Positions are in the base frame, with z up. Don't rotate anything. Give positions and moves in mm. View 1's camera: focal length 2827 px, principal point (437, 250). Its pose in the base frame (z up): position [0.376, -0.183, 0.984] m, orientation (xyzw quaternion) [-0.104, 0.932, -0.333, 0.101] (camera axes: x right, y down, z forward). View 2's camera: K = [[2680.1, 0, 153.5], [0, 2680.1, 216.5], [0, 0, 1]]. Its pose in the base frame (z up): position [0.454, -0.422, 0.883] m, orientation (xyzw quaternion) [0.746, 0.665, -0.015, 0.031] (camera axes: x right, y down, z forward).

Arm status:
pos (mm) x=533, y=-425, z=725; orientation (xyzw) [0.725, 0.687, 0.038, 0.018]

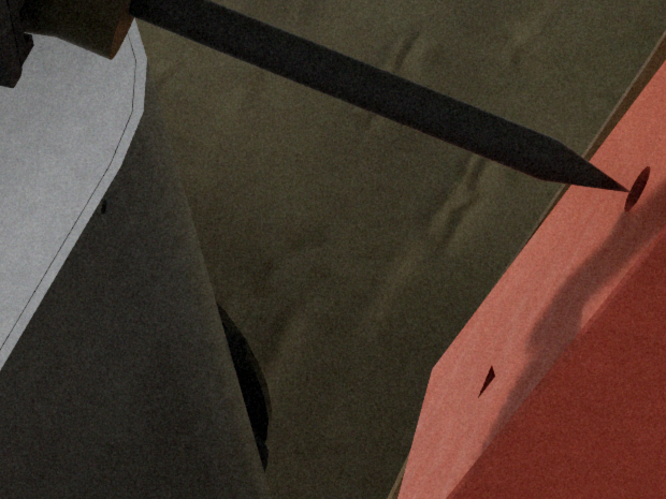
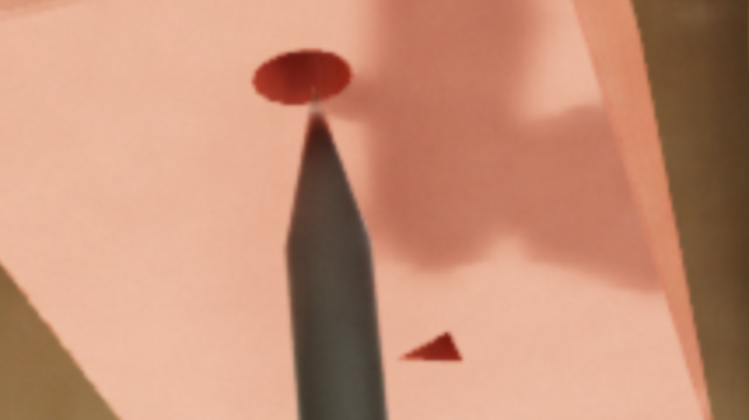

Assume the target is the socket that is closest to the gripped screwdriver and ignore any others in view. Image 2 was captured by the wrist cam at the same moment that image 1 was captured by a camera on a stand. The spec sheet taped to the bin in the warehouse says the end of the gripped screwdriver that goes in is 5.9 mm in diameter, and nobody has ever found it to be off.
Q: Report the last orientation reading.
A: [0.725, 0.687, 0.038, 0.018]

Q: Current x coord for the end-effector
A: 533

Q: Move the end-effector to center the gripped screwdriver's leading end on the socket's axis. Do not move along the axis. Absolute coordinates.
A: x=533, y=-426, z=725
